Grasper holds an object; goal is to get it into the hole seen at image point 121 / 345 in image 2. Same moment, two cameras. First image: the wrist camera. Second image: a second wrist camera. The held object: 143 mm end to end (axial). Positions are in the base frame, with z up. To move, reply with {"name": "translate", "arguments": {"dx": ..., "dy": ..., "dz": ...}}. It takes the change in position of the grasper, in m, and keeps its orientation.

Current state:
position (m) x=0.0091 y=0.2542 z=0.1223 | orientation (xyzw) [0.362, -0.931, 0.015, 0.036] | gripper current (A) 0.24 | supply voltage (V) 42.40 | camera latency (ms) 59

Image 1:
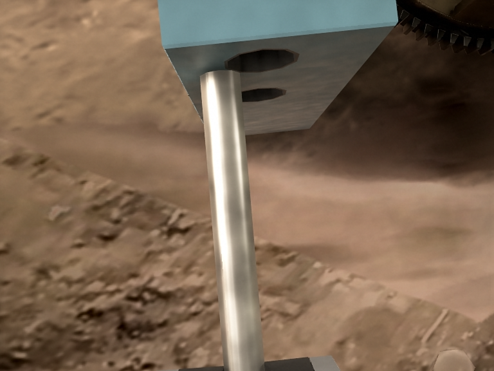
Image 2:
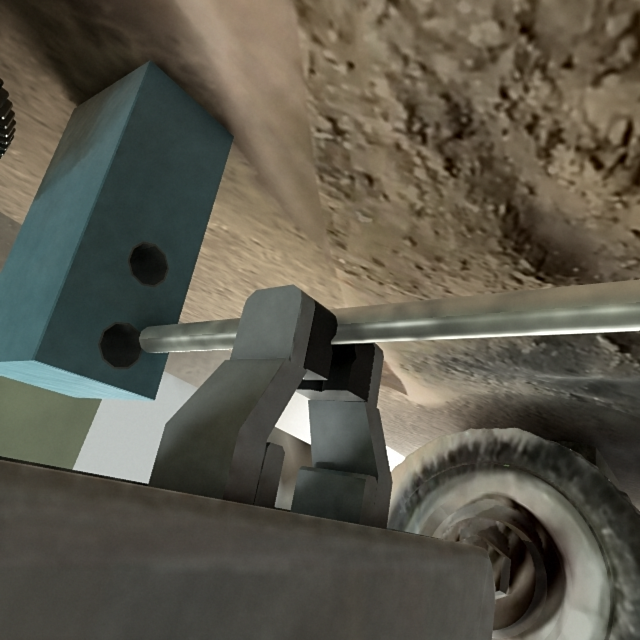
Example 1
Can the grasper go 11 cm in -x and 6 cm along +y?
{"name": "translate", "arguments": {"dx": -0.1100, "dy": 0.0600, "dz": 0.0000}}

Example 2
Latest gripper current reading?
0.24 A
